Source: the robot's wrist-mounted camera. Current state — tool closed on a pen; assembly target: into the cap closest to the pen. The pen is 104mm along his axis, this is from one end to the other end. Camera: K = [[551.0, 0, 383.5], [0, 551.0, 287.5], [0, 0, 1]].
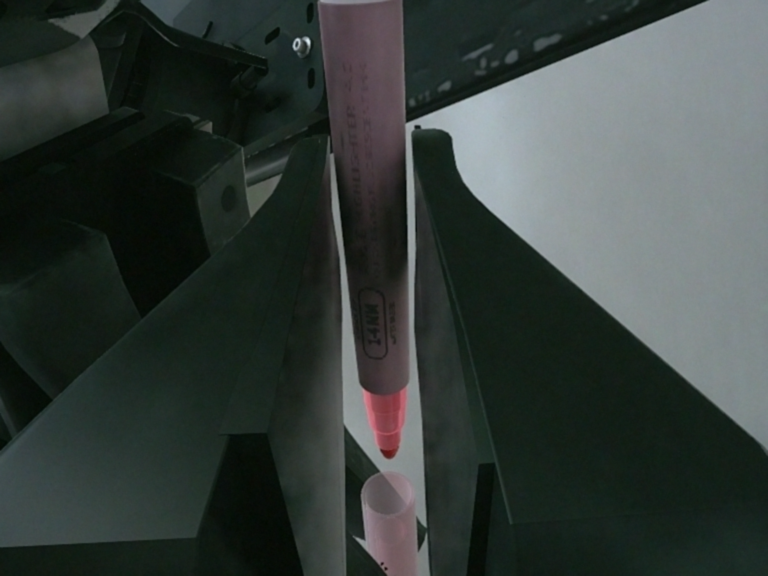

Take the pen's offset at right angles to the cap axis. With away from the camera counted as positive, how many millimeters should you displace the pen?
-7.8 mm
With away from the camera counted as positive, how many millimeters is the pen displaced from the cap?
7.8 mm
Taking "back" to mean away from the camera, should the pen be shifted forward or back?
forward
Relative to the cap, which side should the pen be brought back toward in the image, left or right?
Left
